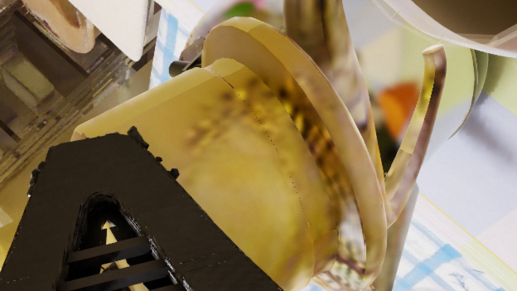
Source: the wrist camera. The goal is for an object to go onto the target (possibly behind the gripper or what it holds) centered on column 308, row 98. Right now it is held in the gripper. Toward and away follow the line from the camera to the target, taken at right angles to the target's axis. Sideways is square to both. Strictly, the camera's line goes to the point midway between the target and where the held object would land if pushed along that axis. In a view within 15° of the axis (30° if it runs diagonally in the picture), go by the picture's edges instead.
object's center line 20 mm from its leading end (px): (218, 192)
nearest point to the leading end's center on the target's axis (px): (276, 129)
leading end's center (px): (297, 152)
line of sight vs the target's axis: 57 deg

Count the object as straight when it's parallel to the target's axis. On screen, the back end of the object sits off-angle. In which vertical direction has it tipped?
Up

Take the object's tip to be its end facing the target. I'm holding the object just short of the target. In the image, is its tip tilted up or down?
Down
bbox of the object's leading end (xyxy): [224, 14, 392, 281]

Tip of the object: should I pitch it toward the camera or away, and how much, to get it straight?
Away, 6°

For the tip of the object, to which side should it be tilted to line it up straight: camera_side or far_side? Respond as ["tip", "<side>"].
["tip", "far_side"]
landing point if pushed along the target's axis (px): (328, 120)
